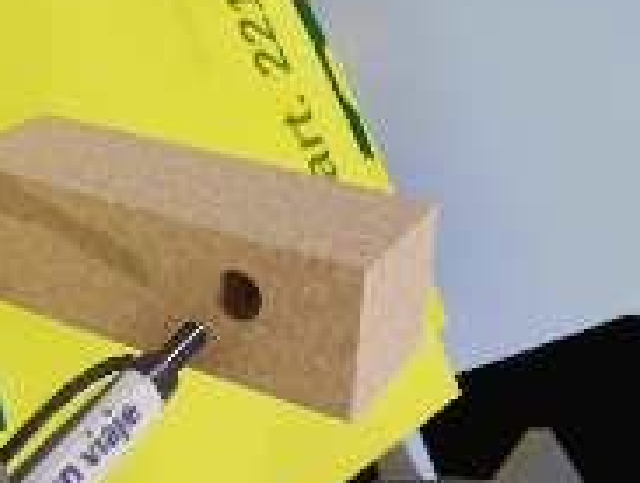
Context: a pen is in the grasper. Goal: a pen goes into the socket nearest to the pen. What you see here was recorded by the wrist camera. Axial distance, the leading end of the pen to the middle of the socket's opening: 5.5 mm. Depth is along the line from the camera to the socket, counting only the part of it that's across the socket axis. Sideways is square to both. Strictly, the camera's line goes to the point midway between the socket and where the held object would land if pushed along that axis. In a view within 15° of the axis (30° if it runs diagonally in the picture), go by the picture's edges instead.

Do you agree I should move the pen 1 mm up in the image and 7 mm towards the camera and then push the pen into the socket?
Not yet. Swing the pen's back end 7° up in the image and 16° towards the camera, pivoting on its leading end. Then make that move, and guide it straight in.
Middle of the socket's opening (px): (237, 295)
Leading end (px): (195, 332)
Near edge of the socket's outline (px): (254, 281)
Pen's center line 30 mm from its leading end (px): (80, 452)
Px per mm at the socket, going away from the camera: 4.6
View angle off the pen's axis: 59°
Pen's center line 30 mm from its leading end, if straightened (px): (87, 416)
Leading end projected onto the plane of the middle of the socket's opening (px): (213, 319)
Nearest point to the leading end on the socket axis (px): (220, 308)
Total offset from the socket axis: 8 mm
